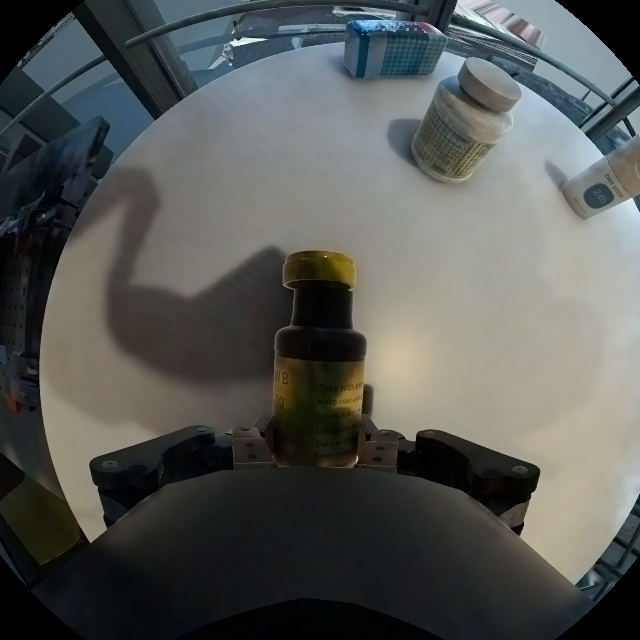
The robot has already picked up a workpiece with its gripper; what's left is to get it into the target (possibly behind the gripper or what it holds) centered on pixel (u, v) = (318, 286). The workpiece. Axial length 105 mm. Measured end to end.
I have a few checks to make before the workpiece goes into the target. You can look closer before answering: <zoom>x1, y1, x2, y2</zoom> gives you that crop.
<zoom>150, 200, 410, 460</zoom>
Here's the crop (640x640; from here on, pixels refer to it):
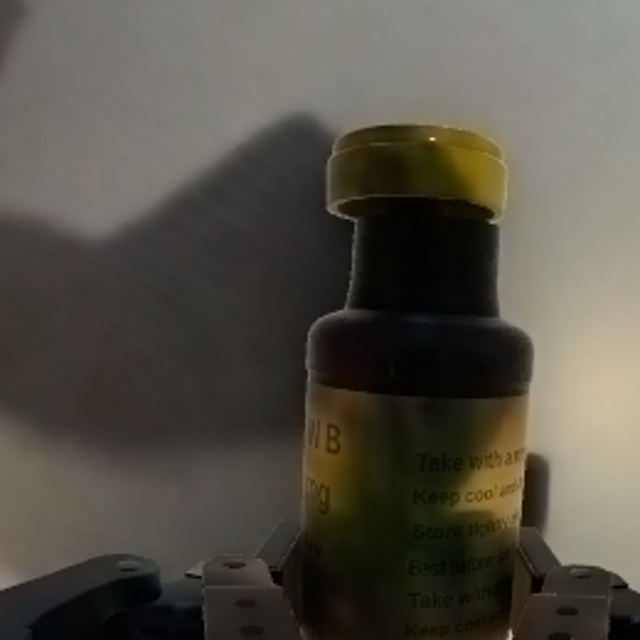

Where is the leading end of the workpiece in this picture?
(428, 225)

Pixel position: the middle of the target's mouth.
(415, 212)

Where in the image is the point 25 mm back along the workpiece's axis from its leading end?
(421, 339)

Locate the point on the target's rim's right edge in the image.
(495, 216)

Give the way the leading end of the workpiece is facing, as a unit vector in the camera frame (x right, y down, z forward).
[0.06, -1.00, 0.04]

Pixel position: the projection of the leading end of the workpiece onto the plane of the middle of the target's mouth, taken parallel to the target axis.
(428, 209)
